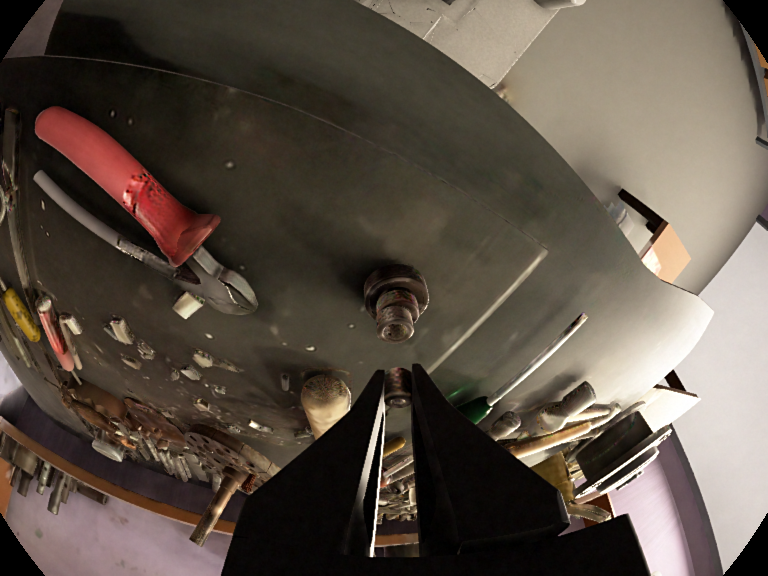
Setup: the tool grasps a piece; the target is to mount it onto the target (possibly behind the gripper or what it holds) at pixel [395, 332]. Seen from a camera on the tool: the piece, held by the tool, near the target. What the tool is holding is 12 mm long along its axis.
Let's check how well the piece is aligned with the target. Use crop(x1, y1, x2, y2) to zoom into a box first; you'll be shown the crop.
crop(310, 280, 450, 420)
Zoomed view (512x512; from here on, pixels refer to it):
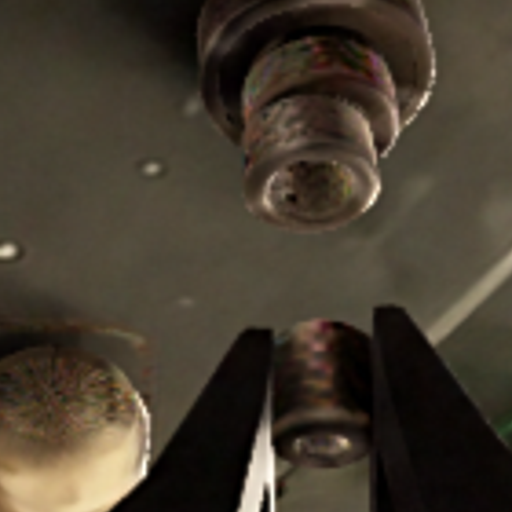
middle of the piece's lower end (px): (322, 345)
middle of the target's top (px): (312, 193)
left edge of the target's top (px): (243, 201)
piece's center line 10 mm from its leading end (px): (323, 427)
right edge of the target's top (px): (380, 184)
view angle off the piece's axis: 57°
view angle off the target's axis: 49°
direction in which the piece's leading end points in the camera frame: [0.02, -0.66, 0.75]
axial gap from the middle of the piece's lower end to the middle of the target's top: 19.9 mm
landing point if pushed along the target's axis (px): (305, 204)
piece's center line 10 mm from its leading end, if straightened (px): (332, 426)
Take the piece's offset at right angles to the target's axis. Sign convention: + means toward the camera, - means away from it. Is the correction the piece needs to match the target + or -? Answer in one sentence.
The correction is +.
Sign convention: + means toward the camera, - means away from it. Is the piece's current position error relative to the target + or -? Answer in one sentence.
The error is -.
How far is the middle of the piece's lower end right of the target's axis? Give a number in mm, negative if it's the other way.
-0.9
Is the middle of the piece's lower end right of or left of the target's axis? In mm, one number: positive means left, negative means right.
0.9
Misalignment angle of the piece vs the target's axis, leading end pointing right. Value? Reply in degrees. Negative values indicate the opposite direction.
5
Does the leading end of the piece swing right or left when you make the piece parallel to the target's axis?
left
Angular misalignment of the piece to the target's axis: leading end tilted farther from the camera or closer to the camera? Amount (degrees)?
closer, 1°
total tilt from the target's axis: 5°
